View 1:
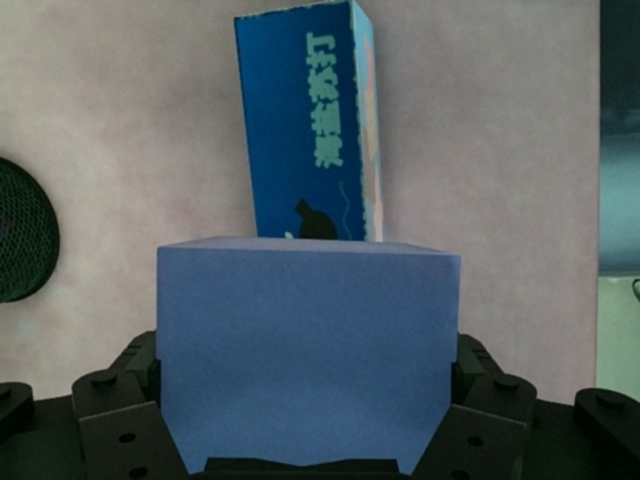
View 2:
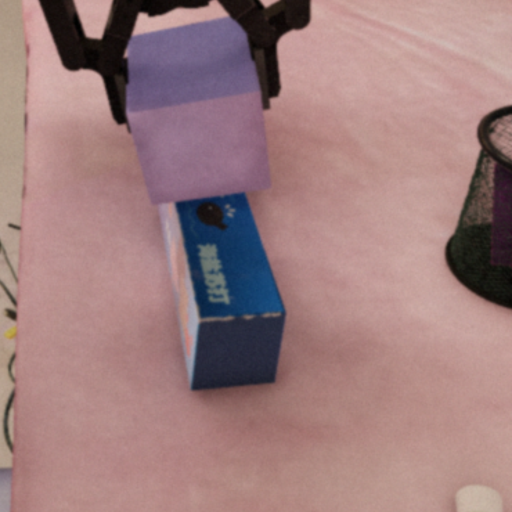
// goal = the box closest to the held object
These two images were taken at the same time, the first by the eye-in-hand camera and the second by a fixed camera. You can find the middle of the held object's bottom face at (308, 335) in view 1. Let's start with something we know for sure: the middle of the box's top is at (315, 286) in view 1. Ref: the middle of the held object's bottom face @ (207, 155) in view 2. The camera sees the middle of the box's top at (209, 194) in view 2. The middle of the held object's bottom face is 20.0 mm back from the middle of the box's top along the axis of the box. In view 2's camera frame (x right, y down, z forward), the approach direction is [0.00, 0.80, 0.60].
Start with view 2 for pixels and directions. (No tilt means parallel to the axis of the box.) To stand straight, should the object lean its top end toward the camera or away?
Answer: away
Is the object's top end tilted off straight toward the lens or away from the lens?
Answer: Toward the lens, 11.7 degrees.
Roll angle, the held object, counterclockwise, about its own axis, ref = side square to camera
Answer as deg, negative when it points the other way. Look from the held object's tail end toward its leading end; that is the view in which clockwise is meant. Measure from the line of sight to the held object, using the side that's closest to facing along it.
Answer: -4.2
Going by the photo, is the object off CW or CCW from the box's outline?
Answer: It's off 6.2° CW.
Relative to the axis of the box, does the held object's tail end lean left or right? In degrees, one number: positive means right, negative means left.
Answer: -10.7
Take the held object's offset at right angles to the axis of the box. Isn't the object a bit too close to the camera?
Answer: No
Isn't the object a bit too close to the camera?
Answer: No
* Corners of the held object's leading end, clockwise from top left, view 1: (216, 235), (407, 243), (398, 433), (209, 426)
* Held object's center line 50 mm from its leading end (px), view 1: (305, 376)
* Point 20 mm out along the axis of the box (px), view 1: (303, 302)
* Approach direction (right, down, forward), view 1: [0.20, -0.21, 0.96]
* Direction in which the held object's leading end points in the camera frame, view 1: [-0.01, -0.03, 1.00]
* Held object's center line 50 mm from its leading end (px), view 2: (194, 91)
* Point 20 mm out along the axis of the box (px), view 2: (211, 167)
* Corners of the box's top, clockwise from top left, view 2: (154, 111), (217, 108), (287, 313), (198, 318)
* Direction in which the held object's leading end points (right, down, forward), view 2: [0.20, 0.66, 0.72]
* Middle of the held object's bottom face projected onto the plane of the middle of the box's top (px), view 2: (205, 183)
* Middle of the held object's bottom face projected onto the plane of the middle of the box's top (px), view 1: (319, 316)
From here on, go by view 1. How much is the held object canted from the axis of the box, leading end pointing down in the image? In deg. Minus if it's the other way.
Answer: 10.3
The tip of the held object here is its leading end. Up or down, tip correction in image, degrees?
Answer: Up 10.3°
